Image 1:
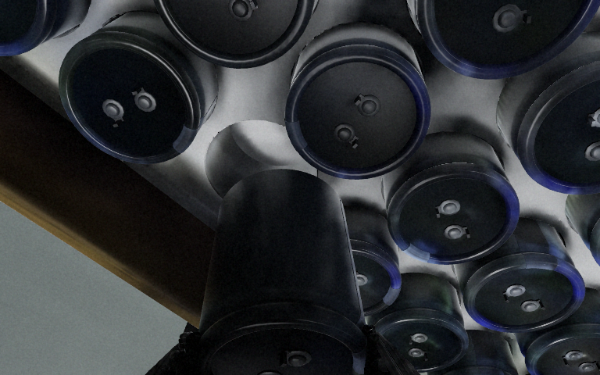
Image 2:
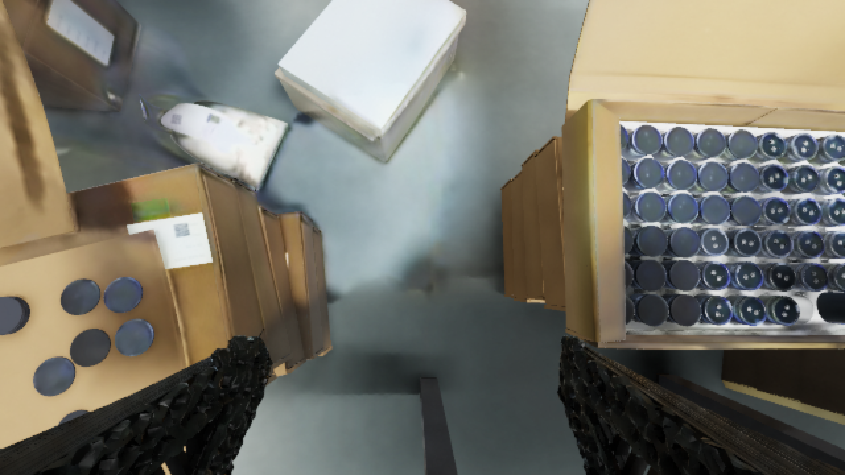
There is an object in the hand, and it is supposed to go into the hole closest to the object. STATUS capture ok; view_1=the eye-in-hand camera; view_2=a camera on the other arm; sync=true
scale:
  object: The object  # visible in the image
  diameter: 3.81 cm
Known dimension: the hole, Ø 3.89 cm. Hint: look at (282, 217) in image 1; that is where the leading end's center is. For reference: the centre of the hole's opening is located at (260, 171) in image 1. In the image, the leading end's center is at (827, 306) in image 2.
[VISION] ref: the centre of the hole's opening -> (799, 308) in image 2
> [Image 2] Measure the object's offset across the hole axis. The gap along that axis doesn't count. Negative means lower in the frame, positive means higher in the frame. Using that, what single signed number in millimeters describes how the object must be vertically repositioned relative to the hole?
-7.1 mm

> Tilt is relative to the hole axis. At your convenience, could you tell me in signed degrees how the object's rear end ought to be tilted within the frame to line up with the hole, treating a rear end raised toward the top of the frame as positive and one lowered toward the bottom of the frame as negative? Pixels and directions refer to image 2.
-6°

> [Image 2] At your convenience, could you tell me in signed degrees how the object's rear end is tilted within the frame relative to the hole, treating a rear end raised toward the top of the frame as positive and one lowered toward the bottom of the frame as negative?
+6°

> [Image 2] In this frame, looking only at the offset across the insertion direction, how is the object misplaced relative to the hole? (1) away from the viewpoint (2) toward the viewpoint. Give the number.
1

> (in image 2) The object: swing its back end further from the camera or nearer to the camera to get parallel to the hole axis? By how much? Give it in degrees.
nearer, 6°

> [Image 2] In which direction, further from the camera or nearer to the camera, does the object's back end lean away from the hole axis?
further
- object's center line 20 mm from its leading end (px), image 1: (282, 266)
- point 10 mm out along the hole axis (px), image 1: (255, 188)
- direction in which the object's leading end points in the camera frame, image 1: [-0.04, -0.61, 0.79]
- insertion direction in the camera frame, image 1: [0.10, -0.59, 0.80]
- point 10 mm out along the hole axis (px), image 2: (809, 310)
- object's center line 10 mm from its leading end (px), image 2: (839, 307)
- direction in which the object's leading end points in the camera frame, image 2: [-0.15, 0.16, 0.98]
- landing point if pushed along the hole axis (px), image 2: (805, 304)
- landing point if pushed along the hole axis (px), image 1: (290, 177)
